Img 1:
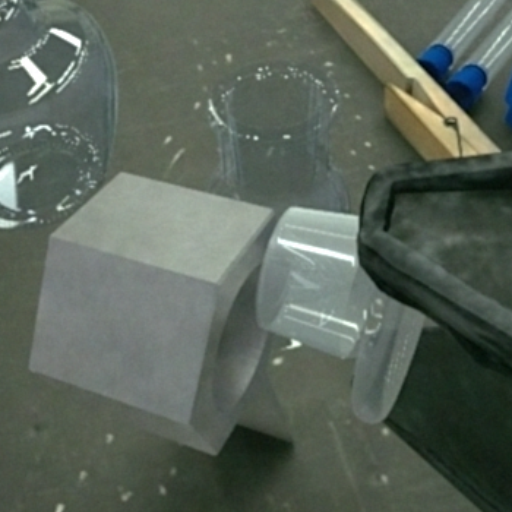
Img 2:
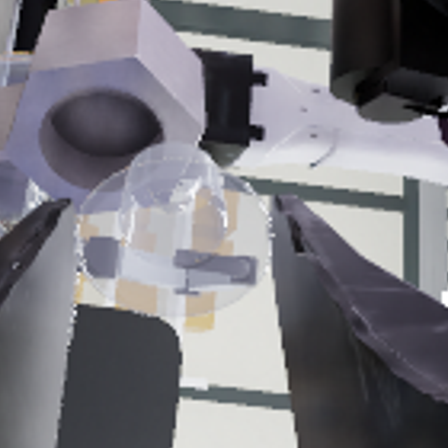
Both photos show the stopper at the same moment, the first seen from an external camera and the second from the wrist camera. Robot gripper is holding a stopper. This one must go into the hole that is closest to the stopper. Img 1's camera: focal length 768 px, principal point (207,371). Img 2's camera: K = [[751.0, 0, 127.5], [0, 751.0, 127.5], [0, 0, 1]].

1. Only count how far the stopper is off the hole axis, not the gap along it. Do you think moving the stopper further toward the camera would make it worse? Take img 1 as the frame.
Yes
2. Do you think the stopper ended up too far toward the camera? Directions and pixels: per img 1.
Yes
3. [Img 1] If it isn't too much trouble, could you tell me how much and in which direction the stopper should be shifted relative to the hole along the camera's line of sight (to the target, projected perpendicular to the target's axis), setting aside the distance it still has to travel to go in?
10.6 mm away from the camera
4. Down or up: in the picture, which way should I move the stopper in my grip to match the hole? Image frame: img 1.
down
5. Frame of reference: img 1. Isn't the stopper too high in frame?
Yes
